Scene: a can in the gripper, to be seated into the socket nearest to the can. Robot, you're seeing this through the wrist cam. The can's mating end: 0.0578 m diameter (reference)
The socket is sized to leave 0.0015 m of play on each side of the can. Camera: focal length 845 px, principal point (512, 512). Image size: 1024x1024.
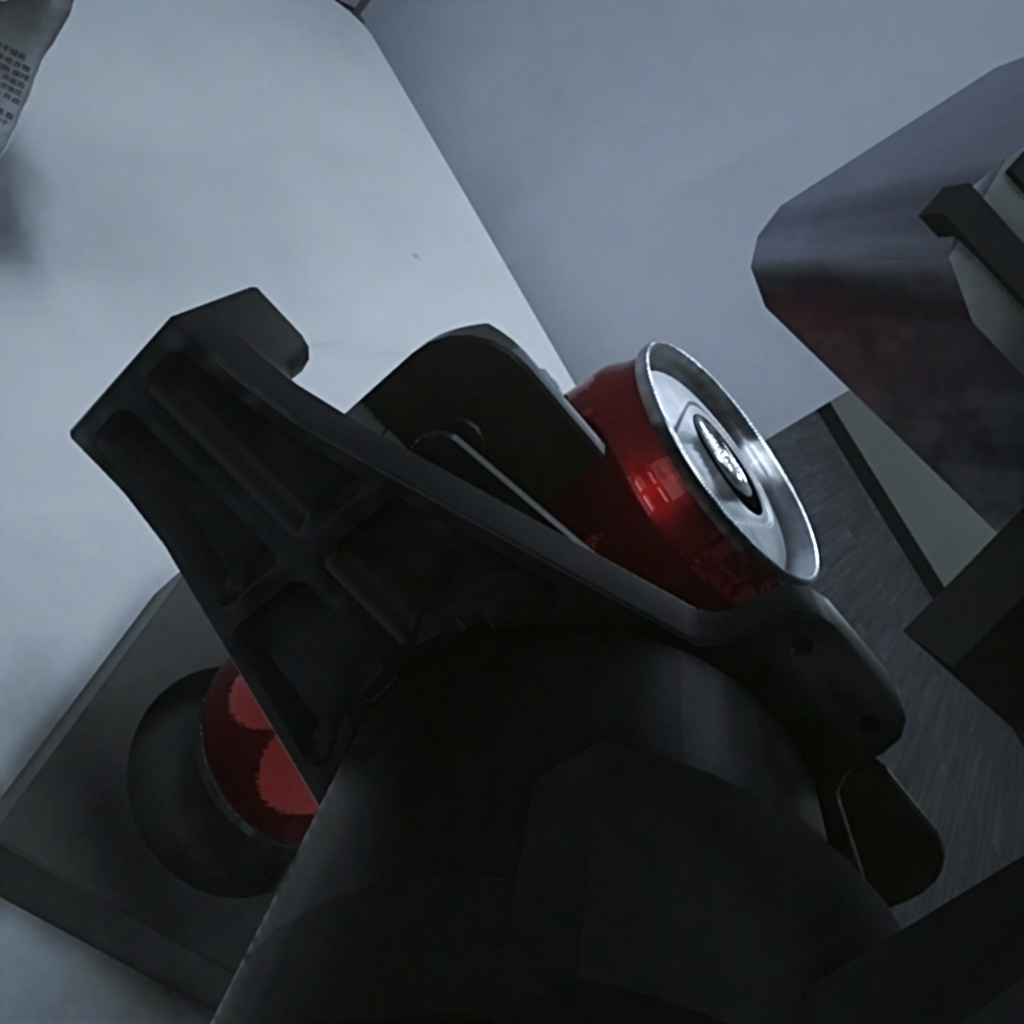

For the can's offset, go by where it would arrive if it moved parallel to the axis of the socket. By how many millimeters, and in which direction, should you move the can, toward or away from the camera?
10.8 mm toward the camera
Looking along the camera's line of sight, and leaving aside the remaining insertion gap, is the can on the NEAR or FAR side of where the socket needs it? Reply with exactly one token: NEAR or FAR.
FAR
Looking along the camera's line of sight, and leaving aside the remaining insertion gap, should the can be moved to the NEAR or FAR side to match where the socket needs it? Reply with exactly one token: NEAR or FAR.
NEAR
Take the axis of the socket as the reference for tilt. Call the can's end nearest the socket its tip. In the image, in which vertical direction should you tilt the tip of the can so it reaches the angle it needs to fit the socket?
Up
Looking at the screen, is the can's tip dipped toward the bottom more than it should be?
Yes
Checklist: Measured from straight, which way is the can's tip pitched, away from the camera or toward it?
The tip is pitched 4° toward the camera.
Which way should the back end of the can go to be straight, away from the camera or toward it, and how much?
Toward the camera, 4 degrees.
